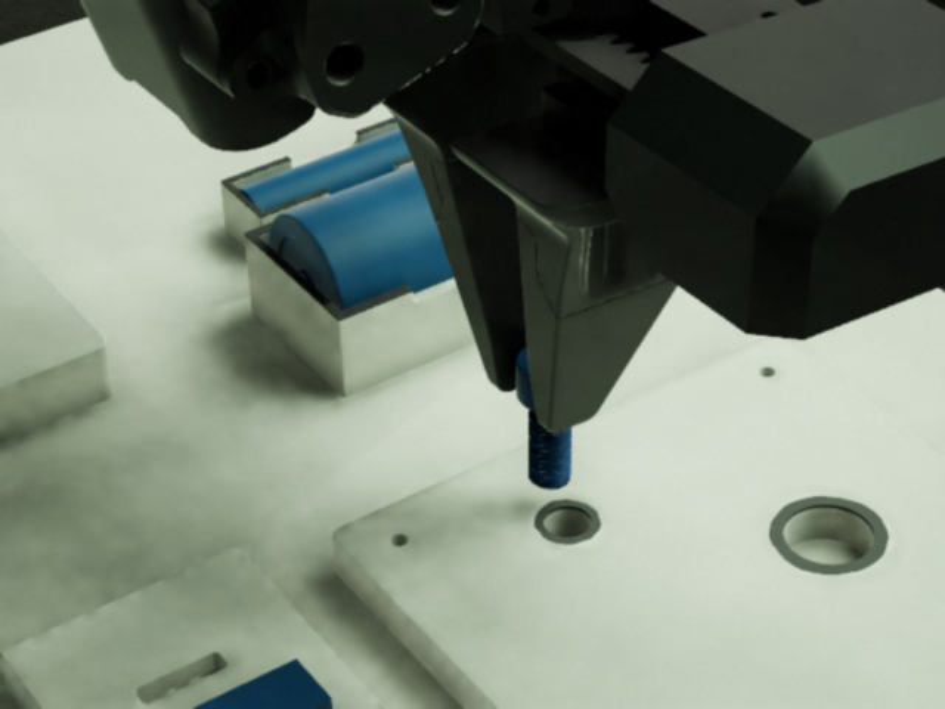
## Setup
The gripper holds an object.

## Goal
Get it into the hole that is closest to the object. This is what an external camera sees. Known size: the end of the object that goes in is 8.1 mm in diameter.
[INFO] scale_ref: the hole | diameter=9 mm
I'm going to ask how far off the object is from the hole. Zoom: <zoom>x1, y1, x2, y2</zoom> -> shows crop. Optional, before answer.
<zoom>460, 410, 630, 580</zoom>
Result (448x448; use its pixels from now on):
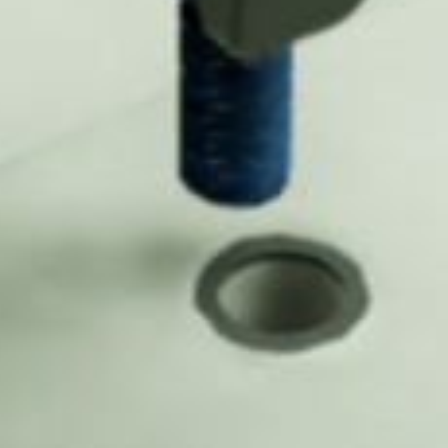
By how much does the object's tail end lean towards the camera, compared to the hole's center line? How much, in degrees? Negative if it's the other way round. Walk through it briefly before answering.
Leading end at (234,176)
10 mm back along its center line: (235,68)
If it were straight, that would be at (234,69)
The difference has a component of 0.8 px farther from the camera
At about 8.78 px/mm, that's 0.8 / 8.78 = 0.1 mm
Its tail end leans asin(0.1 / 10) = 1° that way, so its leading end points closer to the camera
Answer: -1
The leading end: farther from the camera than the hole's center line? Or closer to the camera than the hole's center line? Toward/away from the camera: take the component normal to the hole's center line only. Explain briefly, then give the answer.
Leading end at (234,176), hole at (282,292)
Gap along the axis ≈ 6.5 mm
Pushed straight in, it lands at (235,245)
Its miss has a component of 47.5 px farther from the camera
Scale that way ≈ 8.98 px/mm
Offset = 47.5 / 8.98 = 5.3 mm
Answer: farther
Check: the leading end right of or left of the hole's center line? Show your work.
Leading end at (234,176), hole at (282,292)
Gap along the axis ≈ 6.5 mm
Pushed straight in, it lands at (235,245)
Its miss has a component of 46.7 px left
Scale that way ≈ 13.74 px/mm
Offset = 46.7 / 13.74 = 3.4 mm
Answer: left
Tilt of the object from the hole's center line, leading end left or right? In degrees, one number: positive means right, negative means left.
-1
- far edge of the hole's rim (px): (281,251)
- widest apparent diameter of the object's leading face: 113 px
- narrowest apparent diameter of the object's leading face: 71 px
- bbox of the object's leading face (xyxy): [178, 141, 291, 212]
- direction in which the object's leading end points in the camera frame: [0.01, 0.80, 0.59]
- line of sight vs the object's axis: 51°
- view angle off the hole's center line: 49°
